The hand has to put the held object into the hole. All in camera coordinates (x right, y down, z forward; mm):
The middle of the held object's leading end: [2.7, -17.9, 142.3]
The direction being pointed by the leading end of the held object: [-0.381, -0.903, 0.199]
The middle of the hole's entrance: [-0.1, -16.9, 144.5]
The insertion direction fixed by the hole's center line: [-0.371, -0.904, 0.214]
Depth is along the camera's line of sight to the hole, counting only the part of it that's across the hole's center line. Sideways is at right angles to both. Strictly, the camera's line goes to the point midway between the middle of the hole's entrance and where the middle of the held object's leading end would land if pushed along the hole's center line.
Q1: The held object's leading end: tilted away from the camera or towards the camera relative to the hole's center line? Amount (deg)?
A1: towards, 1°
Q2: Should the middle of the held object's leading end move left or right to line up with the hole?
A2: left
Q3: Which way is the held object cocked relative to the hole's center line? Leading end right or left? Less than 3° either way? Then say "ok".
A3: ok
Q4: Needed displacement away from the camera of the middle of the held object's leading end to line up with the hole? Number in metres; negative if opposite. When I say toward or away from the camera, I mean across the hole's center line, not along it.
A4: 0.0019
